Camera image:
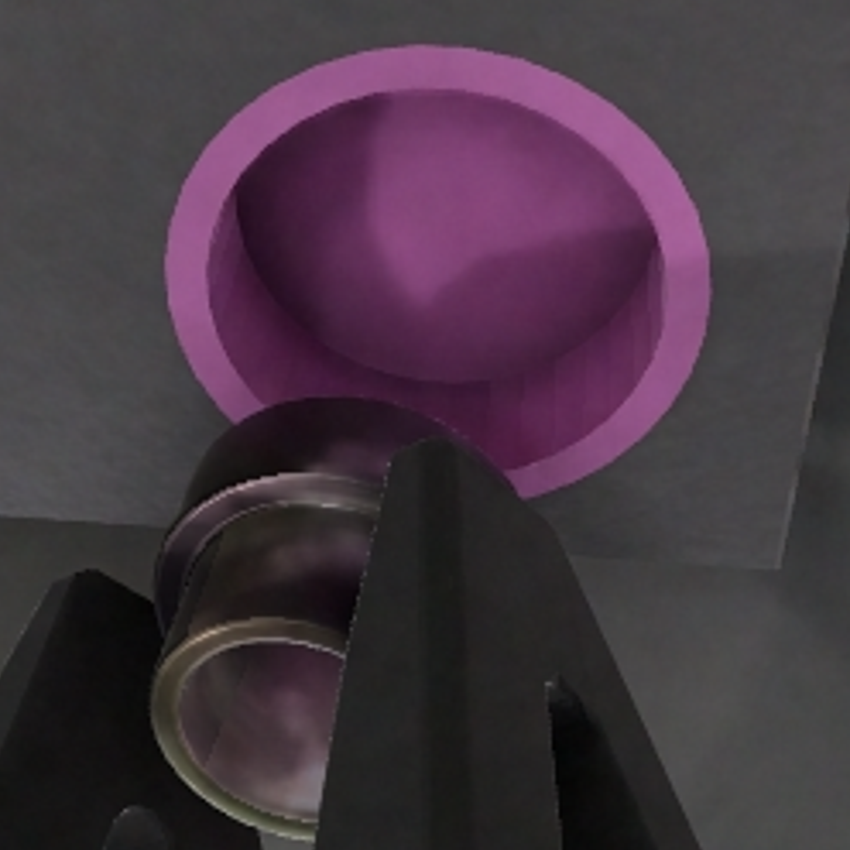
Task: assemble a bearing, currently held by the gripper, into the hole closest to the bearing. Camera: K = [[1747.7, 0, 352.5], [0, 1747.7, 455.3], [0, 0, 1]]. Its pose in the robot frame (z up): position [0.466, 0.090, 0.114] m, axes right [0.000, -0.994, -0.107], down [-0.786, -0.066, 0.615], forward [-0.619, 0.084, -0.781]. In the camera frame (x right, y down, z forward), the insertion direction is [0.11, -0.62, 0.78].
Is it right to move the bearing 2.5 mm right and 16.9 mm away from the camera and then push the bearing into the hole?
Not yet. That move goes the wrong way. Tilt the bearing's back end 6° right and 2° away from the camera, pivoting on its leading end. Shift the bearing 2.5 mm right and 16.9 mm towards the camera. Then guide it straight in.
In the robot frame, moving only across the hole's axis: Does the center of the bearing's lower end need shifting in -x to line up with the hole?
No
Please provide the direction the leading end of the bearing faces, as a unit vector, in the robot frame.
[-0.05, -0.10, -0.99]
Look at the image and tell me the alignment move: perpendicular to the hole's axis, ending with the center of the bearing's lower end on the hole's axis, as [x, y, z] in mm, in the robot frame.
[16.5, -4.2, 0.0]
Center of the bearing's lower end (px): (360, 542)
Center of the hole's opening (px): (433, 298)
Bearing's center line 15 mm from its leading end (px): (310, 690)
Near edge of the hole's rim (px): (465, 90)
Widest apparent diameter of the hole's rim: 461 px
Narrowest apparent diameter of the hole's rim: 387 px
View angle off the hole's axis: 33°
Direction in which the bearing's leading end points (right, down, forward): [0.21, -0.57, 0.80]
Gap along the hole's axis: 5.4 mm
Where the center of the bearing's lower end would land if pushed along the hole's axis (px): (368, 491)
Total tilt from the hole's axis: 6°
